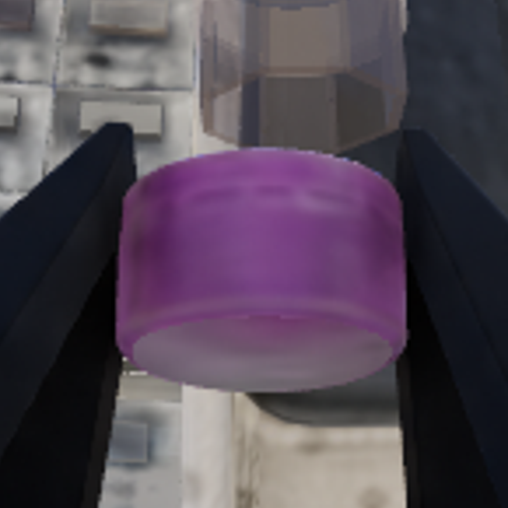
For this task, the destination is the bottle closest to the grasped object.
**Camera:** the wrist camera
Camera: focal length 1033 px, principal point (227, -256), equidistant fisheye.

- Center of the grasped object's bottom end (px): (261, 213)
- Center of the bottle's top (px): (302, 114)
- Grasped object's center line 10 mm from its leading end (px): (261, 296)
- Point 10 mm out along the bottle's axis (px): (304, 195)
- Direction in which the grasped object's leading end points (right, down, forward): [0.02, -0.62, 0.79]
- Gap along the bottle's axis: 12.0 mm
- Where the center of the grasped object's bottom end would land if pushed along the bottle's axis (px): (261, 116)
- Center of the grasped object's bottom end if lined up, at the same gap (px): (305, 211)
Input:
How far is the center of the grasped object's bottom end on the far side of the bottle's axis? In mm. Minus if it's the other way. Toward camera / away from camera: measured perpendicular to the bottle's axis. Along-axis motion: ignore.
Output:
0.1
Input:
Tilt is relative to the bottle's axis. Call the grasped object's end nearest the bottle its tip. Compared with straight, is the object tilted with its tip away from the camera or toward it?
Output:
It's tilted with its tip away from the camera.
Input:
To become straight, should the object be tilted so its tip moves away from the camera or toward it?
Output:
It should be tilted so its tip moves toward the camera.
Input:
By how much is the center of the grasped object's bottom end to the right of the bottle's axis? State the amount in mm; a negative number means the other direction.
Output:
-4.7
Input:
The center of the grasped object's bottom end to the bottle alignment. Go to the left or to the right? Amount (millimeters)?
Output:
4.7 mm right
